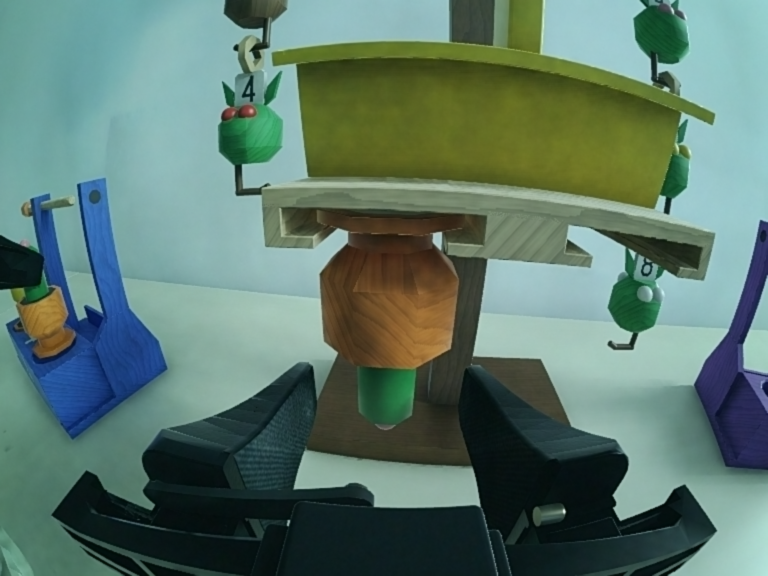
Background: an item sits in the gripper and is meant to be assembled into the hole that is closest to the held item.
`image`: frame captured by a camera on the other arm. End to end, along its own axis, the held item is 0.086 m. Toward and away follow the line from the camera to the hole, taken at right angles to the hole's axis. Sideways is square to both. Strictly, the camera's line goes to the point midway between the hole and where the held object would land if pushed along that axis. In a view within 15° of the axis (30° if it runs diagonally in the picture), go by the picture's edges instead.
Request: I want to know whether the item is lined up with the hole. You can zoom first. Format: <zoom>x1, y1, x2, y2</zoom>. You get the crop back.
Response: <zoom>0, 190, 220, 410</zoom>
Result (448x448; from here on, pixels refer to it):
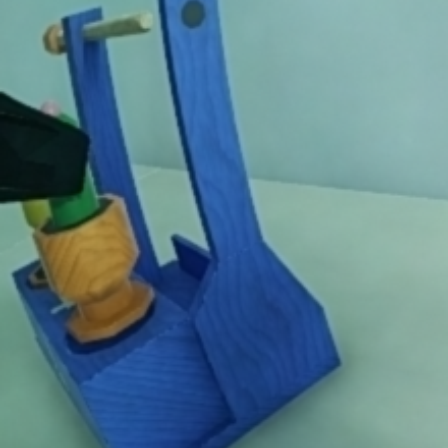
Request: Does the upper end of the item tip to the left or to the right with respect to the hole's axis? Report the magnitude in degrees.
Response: 0 degrees
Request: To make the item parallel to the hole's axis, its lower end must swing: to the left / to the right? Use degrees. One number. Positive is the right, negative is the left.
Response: 0
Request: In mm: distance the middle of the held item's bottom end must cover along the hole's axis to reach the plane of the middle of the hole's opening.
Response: 3.2 mm
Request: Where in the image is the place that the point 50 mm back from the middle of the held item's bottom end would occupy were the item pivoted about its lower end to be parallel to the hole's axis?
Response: (71, 195)
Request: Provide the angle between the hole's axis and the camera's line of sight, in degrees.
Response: 69 degrees
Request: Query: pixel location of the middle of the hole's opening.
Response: (109, 322)
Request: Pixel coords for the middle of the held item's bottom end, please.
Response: (111, 314)
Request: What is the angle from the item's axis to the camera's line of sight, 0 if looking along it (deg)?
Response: 69 degrees
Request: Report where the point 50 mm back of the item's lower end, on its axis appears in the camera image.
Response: (70, 195)
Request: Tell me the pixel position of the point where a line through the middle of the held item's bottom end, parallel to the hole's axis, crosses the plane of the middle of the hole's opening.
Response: (114, 321)
